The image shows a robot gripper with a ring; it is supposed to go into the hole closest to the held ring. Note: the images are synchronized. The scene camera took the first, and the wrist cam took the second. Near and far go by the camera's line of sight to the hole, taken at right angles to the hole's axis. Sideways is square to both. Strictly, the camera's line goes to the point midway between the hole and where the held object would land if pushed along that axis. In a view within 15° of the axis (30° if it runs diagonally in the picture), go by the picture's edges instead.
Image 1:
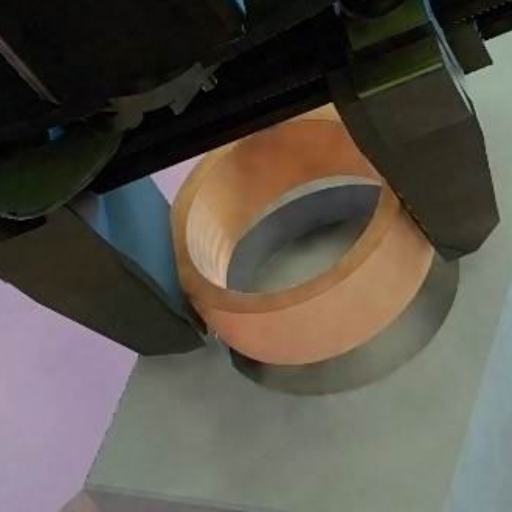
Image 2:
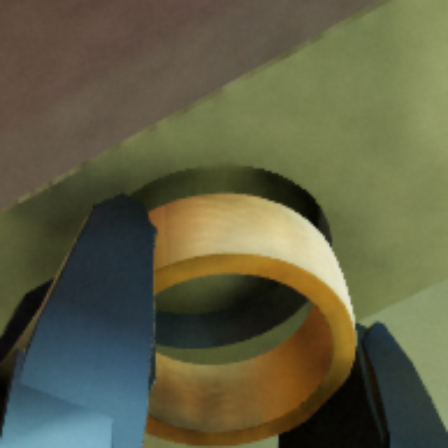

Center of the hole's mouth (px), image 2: (211, 264)
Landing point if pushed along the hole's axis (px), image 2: (210, 262)
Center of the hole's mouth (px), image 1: (334, 285)
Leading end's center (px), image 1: (319, 258)
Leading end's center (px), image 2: (217, 292)
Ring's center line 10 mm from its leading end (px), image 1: (294, 222)
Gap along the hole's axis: 7.5 mm

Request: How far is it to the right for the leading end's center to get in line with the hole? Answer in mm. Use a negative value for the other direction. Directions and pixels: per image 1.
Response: 0.3
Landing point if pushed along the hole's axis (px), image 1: (332, 284)
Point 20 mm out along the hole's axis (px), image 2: (230, 352)
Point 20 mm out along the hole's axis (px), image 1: (298, 211)
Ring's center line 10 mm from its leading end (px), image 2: (221, 335)
